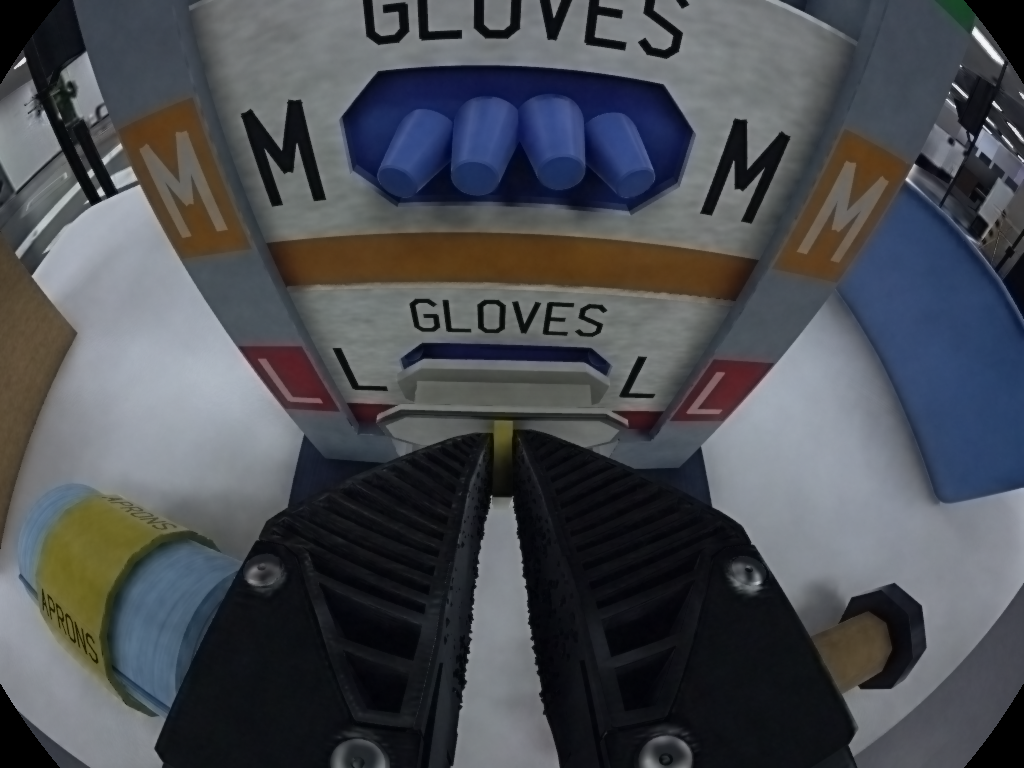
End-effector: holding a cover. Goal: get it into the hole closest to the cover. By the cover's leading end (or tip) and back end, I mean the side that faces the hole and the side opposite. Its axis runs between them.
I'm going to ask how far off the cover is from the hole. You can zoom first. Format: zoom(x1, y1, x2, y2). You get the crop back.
zoom(370, 190, 790, 610)
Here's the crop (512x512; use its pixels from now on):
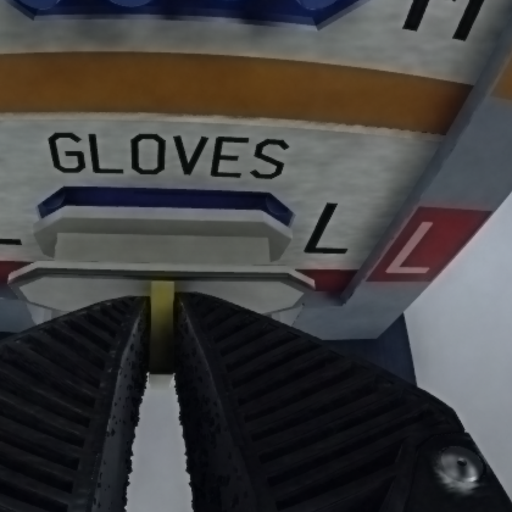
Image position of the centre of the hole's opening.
(164, 224)
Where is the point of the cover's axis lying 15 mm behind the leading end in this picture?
(161, 309)
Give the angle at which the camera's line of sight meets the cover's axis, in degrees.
65
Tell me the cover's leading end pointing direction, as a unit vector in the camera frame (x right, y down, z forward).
[0.01, -0.91, 0.42]
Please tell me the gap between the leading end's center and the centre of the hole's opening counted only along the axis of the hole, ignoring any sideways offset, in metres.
0.0098
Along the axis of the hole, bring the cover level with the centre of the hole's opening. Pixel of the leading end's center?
(163, 197)
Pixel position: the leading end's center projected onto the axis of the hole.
(163, 261)
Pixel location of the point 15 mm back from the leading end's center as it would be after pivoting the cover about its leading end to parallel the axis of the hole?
(161, 304)
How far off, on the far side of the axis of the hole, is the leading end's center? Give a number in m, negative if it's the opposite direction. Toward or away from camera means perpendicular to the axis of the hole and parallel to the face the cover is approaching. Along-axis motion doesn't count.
-0.0099
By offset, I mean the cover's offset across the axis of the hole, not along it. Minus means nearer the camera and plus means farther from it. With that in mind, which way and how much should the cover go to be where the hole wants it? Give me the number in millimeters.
+9.9 mm
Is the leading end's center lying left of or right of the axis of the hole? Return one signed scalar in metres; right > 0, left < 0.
-0.0004
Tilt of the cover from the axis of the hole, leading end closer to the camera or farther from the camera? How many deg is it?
8 degrees closer
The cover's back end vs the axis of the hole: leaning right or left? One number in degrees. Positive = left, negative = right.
0
